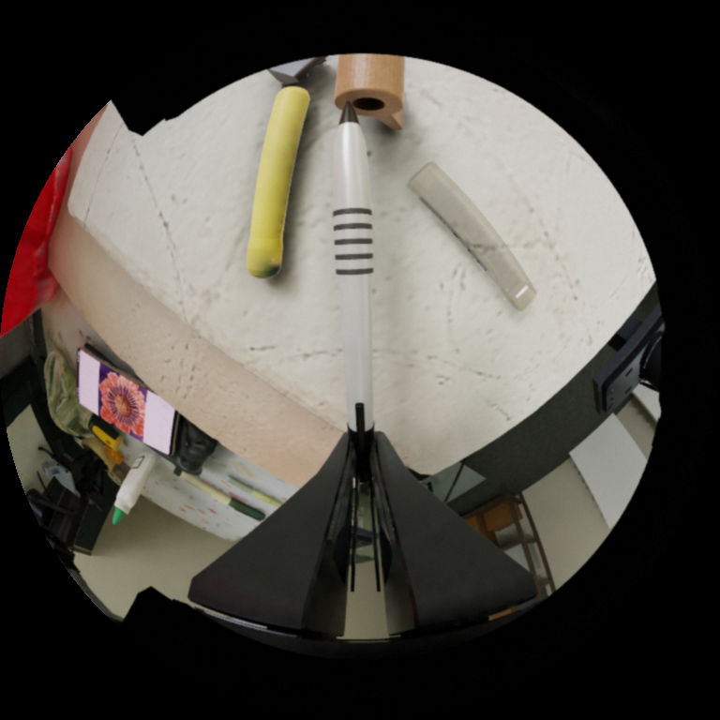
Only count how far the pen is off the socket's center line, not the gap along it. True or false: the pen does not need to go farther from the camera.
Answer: False

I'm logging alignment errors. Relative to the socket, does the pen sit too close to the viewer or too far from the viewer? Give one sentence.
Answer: It sits too close to the viewer.

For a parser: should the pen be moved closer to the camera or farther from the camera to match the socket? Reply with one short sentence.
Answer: It should be moved farther from the camera.

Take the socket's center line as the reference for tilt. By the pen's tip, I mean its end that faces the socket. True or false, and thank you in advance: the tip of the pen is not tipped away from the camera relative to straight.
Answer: False

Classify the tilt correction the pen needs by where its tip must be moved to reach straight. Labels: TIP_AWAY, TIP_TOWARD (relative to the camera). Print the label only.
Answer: TIP_TOWARD

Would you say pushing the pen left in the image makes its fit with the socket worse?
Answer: Yes

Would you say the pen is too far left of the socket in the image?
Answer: Yes

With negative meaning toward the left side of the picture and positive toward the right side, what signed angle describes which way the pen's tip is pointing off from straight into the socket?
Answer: -5°

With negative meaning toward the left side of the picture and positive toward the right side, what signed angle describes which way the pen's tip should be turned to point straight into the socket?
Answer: +5°
